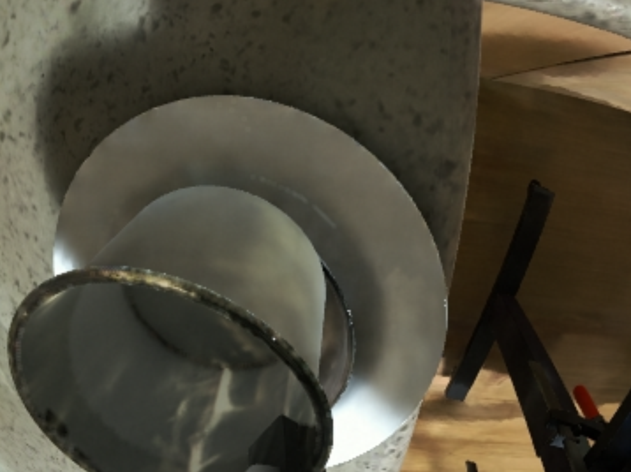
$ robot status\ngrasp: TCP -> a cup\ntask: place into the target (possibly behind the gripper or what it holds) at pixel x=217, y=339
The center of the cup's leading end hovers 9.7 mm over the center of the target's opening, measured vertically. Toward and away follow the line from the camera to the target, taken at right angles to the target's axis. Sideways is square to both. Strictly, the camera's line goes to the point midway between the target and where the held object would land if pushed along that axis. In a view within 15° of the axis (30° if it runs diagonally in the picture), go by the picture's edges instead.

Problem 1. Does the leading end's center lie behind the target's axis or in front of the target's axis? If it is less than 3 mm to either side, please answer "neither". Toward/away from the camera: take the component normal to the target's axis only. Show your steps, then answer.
Leading end at (218, 287), target at (217, 339)
Gap along the axis ≈ 9.7 mm
Pushed straight in, it lands at (225, 278)
Its miss has a component of 53.1 px toward the viewer
Scale that way ≈ 1.74 px/mm
Offset = 53.1 / 1.74 = 30.5 mm
So: In front
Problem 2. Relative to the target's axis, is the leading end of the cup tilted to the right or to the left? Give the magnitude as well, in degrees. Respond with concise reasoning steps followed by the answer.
Leading end at (218, 287)
50 mm back along its center line: (183, 361)
If it were straight, that would be at (164, 347)
The difference has a component of 23.6 px to the right
At about 2.99 px/mm, that's 23.6 / 2.99 = 7.9 mm
Its tail end leans asin(7.9 / 50) = 9° that way, so its leading end points to the left
So: Left, 9°
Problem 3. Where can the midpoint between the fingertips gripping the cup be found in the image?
(286, 439)
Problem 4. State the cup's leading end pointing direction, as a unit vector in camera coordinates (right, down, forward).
[0.12, -0.48, 0.87]
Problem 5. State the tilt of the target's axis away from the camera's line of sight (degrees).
38°
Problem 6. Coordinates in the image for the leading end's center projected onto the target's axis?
(210, 349)
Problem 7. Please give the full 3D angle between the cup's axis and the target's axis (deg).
9°
